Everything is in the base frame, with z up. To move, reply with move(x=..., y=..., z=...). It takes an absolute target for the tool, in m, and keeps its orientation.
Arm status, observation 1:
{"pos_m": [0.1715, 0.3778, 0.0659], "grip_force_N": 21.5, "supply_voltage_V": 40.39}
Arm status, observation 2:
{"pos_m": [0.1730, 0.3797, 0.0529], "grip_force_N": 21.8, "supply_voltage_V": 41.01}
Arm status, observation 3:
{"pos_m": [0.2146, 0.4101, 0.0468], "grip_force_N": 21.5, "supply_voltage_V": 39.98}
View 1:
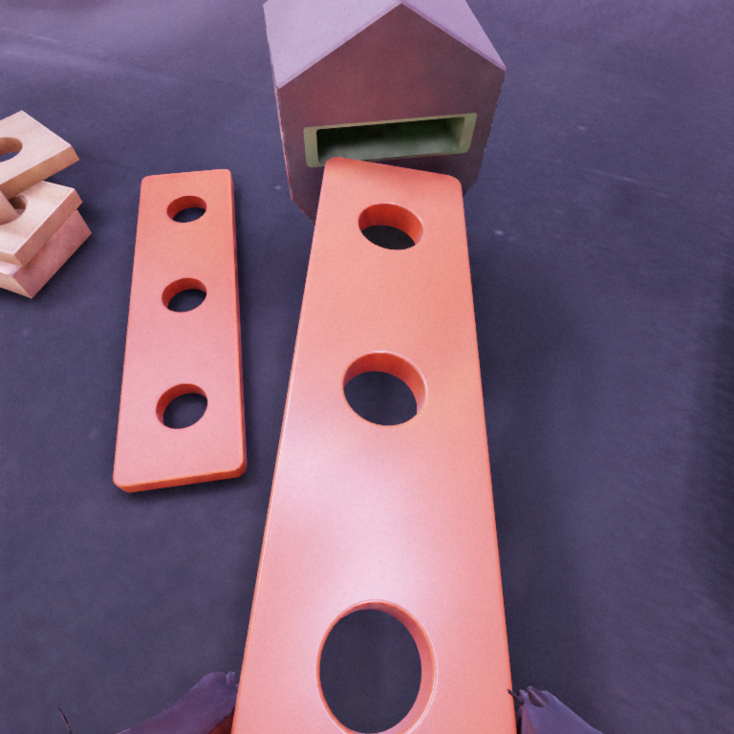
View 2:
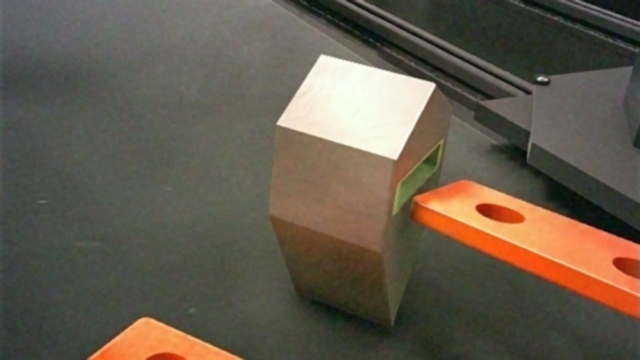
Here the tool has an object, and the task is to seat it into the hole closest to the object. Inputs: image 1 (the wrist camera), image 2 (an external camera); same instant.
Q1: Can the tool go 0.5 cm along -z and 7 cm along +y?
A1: move(x=0.2146, y=0.4801, z=0.0418)
